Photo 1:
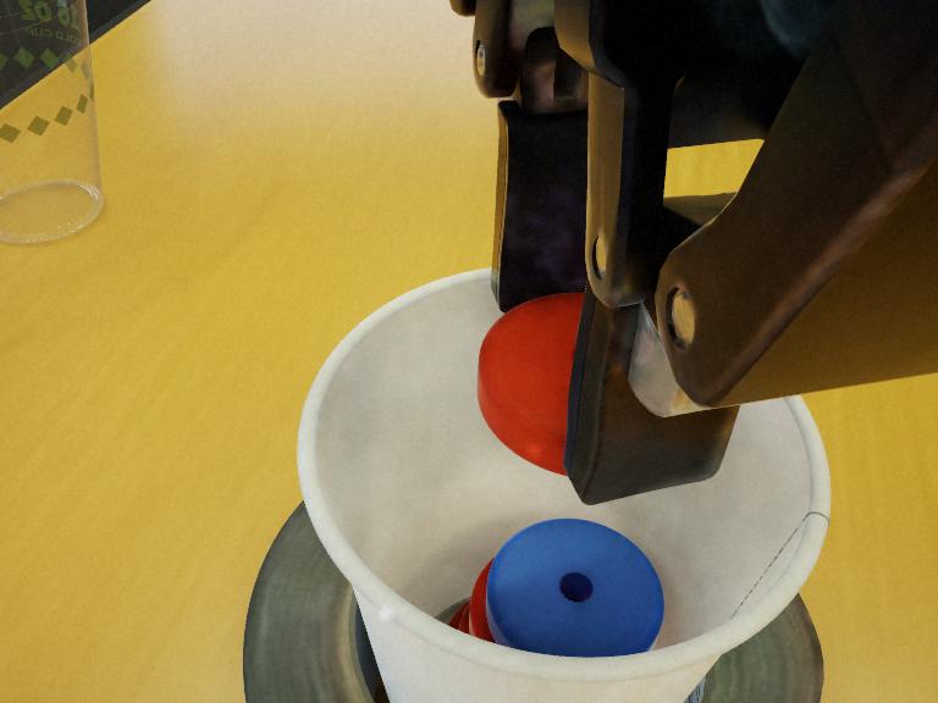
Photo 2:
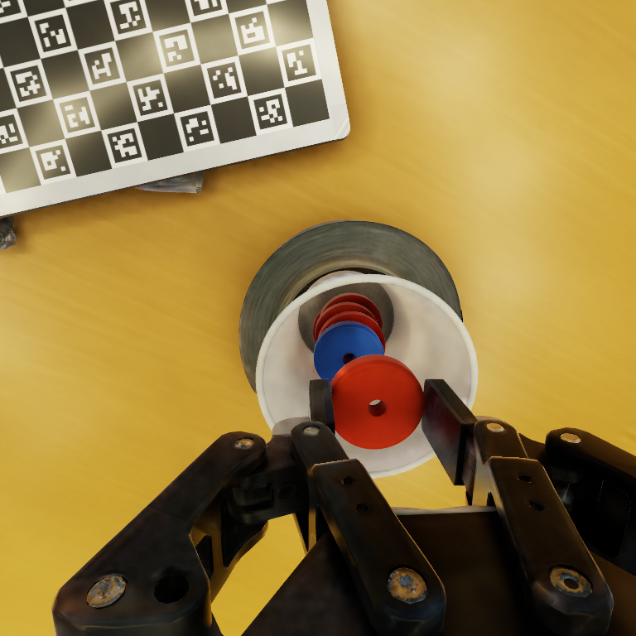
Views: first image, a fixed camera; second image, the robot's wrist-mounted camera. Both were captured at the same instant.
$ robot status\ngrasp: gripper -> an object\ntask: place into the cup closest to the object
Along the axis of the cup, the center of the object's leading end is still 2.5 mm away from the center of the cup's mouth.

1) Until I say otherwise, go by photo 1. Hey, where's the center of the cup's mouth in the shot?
(564, 422)

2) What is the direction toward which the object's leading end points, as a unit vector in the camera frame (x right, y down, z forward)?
[-0.03, 0.75, 0.66]

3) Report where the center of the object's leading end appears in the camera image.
(585, 400)

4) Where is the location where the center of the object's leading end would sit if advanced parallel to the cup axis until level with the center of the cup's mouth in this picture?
(583, 410)

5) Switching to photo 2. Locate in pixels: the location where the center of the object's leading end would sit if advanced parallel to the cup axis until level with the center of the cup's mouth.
(372, 394)

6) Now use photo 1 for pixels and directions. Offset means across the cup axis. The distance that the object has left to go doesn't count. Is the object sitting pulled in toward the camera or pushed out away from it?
Pushed out away from the camera, 4 mm.

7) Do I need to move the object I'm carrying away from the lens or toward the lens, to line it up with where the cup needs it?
I need to move it toward the lens.

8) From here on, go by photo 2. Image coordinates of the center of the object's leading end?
(372, 396)

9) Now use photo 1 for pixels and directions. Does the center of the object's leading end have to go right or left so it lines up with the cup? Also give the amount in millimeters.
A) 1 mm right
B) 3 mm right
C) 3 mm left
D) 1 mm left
C

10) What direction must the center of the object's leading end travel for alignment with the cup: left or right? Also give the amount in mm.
left, 3 mm

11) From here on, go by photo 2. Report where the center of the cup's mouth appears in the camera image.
(367, 384)

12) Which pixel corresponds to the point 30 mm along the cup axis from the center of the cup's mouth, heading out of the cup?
(379, 420)

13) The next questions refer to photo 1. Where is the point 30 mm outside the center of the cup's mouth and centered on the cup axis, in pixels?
(585, 283)

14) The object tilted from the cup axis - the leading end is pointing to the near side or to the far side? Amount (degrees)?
near side, 1 degree

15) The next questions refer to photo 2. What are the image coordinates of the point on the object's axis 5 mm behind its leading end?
(375, 402)
